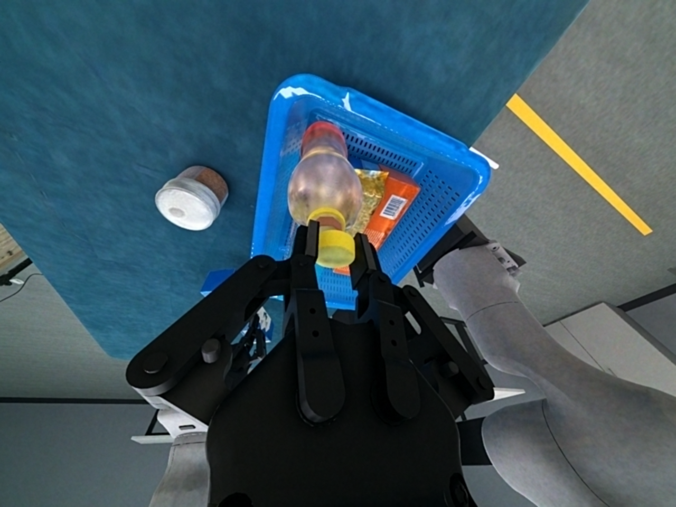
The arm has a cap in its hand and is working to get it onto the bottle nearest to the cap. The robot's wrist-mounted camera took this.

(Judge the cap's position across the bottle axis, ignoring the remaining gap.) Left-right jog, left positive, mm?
5.1 mm

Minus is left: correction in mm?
-5.1 mm

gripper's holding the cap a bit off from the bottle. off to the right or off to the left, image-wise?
to the right

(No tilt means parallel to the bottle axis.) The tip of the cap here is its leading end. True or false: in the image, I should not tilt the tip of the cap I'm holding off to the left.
False

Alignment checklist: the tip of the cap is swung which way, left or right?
right

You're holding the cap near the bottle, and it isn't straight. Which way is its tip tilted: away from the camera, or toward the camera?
toward
